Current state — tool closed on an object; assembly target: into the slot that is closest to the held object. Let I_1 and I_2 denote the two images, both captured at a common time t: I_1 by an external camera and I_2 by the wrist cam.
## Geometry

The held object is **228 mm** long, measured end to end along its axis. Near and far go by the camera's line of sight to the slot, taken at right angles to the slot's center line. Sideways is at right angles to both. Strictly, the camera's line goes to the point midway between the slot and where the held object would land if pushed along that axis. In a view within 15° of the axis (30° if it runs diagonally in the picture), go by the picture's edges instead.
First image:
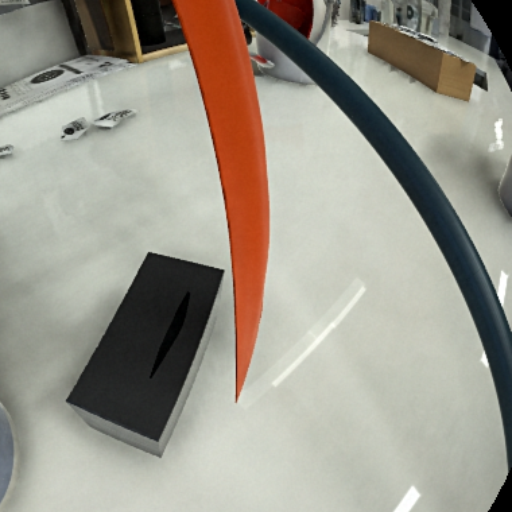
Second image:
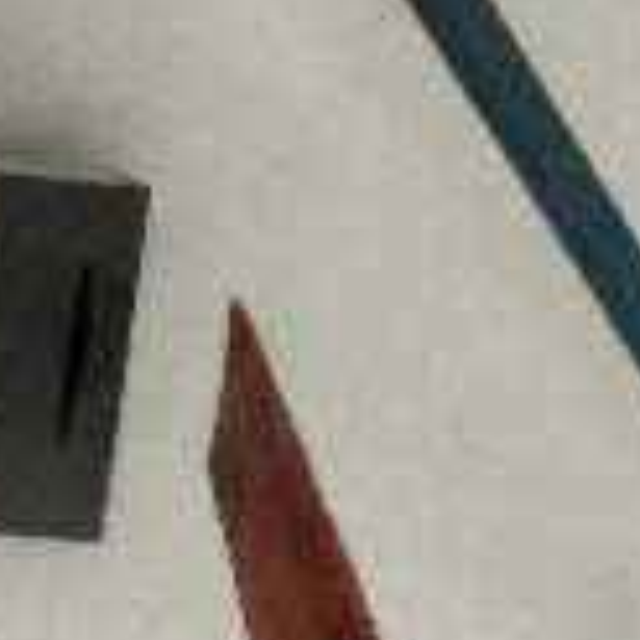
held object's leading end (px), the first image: (251, 353)
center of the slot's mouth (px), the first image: (173, 332)
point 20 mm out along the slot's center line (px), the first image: (171, 284)
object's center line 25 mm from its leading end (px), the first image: (253, 285)
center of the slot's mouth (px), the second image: (76, 357)
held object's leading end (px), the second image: (221, 381)
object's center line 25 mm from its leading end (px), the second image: (232, 414)
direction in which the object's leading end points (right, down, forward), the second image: [0.06, -0.27, 0.96]
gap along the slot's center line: 2.8 mm
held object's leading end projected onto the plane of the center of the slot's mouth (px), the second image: (216, 377)
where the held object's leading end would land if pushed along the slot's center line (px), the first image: (249, 359)

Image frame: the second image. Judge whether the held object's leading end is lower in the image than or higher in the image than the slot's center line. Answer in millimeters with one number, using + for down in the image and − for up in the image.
3.3

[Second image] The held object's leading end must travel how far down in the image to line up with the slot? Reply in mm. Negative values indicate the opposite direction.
-3.3

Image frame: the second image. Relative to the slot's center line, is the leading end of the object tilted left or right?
right

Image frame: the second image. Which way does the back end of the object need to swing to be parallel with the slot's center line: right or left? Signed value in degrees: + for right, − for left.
9.9

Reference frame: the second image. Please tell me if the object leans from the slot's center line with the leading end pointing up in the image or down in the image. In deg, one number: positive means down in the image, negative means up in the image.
0.7

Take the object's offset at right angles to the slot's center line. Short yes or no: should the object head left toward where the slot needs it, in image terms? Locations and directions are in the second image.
Yes

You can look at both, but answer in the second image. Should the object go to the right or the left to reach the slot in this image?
The left

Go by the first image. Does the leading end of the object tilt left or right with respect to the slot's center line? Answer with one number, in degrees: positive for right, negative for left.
9.9

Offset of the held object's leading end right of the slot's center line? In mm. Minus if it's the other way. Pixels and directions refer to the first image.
20.3
